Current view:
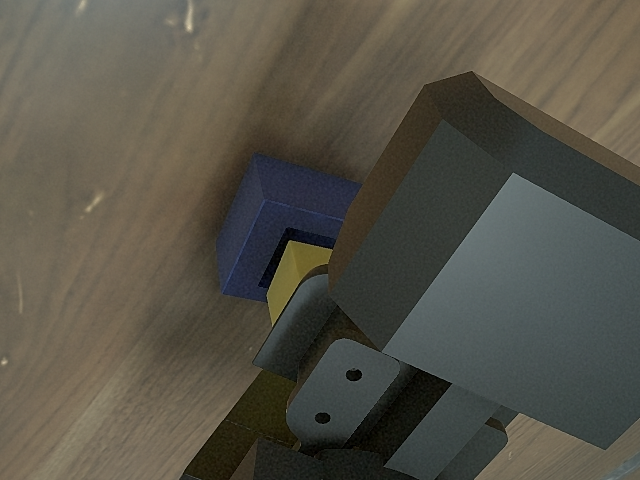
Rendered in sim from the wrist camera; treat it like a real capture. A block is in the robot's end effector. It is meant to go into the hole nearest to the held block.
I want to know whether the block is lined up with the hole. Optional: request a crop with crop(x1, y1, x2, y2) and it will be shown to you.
crop(180, 150, 370, 340)
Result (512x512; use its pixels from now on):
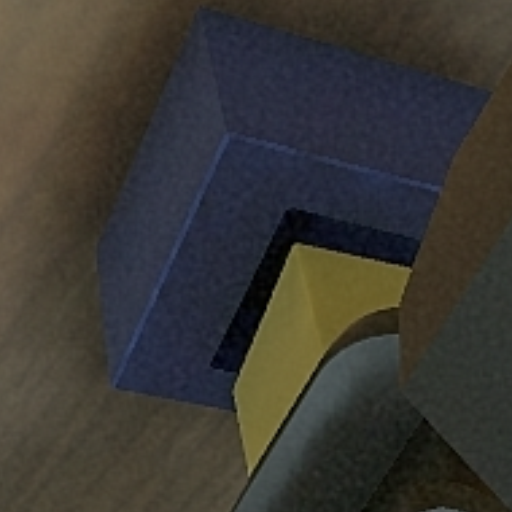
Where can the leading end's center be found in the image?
(348, 334)
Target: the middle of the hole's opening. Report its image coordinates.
(343, 311)
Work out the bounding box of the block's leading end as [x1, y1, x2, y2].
[231, 240, 467, 421]
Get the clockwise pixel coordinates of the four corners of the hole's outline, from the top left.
(287, 206), (480, 254), (393, 404), (208, 367)
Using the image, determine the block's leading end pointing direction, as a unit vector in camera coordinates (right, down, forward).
[-0.19, -0.55, 0.82]
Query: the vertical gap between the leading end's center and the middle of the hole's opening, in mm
4.7 mm
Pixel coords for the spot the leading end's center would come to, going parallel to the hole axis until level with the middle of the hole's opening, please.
(342, 312)
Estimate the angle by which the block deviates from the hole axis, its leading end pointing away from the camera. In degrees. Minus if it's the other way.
+4
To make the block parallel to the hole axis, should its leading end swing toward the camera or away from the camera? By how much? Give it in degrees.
toward, 4°
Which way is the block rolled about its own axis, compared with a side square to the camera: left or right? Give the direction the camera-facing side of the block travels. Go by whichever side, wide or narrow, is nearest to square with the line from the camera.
right
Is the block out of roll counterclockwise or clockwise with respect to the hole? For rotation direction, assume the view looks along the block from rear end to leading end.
counterclockwise
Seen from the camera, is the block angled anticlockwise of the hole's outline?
Yes
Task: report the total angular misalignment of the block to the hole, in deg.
4°
